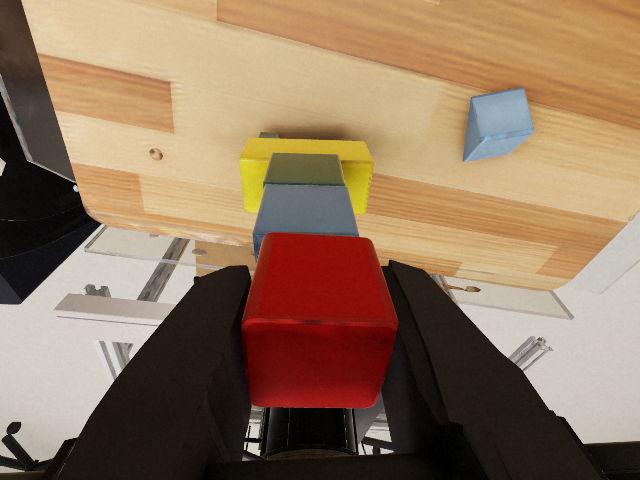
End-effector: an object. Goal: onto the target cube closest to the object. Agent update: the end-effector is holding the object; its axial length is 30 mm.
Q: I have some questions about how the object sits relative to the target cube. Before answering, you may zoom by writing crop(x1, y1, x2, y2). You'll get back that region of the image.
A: crop(210, 240, 430, 460)
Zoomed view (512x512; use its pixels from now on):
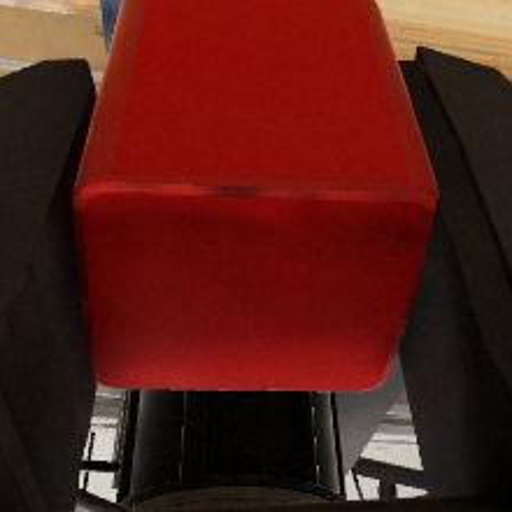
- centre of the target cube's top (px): (222, 79)
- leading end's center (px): (244, 84)
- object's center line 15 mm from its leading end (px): (247, 175)
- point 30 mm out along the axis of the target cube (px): (219, 308)
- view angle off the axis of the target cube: 43°
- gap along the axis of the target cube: 1.6 mm
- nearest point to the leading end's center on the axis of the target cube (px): (222, 88)
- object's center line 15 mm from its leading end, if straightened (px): (247, 182)
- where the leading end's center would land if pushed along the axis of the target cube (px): (244, 75)
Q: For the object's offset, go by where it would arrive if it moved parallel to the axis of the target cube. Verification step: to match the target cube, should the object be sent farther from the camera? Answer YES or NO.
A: YES
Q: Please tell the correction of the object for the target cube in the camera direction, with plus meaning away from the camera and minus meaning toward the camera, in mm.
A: +0.7 mm
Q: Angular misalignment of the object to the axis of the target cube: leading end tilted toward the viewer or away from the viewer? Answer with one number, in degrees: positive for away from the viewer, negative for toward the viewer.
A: 4
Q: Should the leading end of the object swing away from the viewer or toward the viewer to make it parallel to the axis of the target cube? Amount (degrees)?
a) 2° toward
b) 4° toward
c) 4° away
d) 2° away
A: b
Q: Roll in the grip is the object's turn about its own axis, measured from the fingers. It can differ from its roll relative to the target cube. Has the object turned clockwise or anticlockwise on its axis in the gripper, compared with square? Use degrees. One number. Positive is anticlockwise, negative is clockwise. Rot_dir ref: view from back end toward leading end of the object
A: -6
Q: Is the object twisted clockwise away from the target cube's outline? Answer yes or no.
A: Yes
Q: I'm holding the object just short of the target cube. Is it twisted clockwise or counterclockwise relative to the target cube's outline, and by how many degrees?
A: Clockwise, 3 degrees.
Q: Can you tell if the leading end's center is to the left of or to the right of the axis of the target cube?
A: right
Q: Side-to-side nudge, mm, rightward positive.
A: -2.8 mm
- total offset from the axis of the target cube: 2.9 mm
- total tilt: 4°
